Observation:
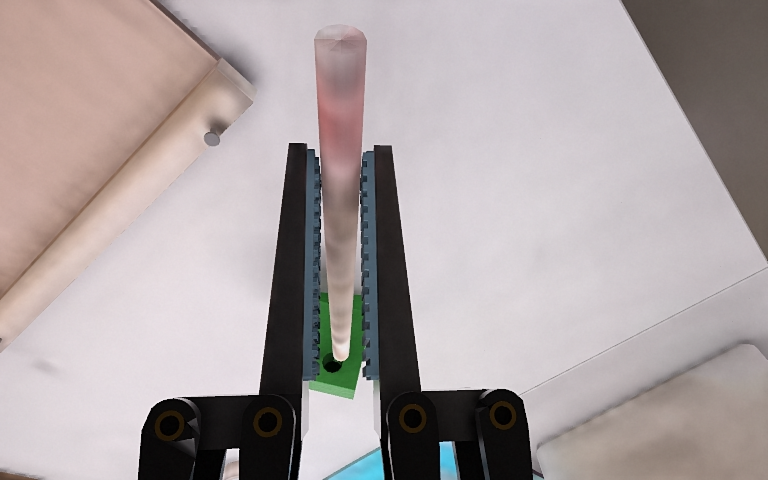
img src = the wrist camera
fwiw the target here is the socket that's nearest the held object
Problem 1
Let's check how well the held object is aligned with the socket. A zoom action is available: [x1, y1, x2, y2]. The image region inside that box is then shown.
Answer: [290, 300, 390, 400]
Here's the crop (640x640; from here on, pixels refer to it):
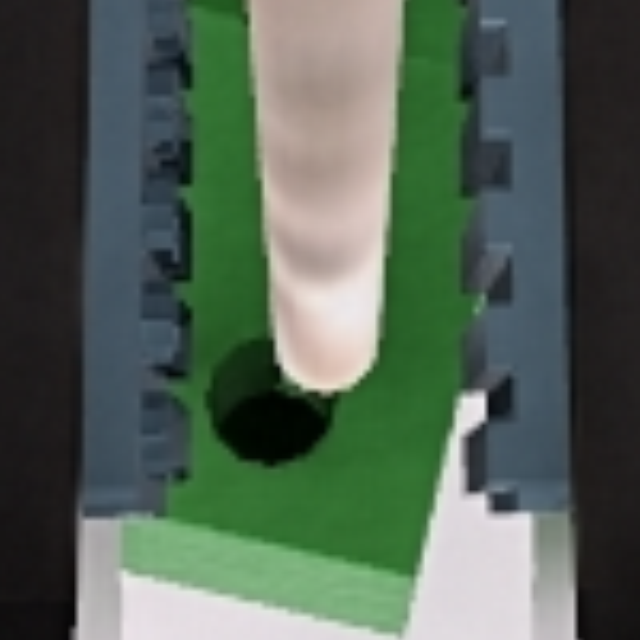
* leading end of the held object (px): [326, 342]
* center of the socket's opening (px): [271, 399]
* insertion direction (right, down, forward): [-0.09, 0.45, 0.89]
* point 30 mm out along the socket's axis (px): [269, 310]
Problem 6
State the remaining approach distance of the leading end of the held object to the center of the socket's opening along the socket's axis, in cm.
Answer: Can't tell exactly from nearly end-on: roughly 0.00 to 2.70 cm. A look from the side would settle it.
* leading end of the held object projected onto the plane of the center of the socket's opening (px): [325, 364]
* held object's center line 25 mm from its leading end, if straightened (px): [330, 262]
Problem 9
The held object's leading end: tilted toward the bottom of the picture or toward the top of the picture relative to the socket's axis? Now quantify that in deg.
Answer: 6° down
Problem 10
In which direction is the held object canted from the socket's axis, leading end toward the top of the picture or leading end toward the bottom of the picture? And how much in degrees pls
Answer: 6° down
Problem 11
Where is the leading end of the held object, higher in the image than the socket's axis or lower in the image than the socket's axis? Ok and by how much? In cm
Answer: 0.31 cm higher
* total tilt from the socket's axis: 6°
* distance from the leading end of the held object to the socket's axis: 0.54 cm
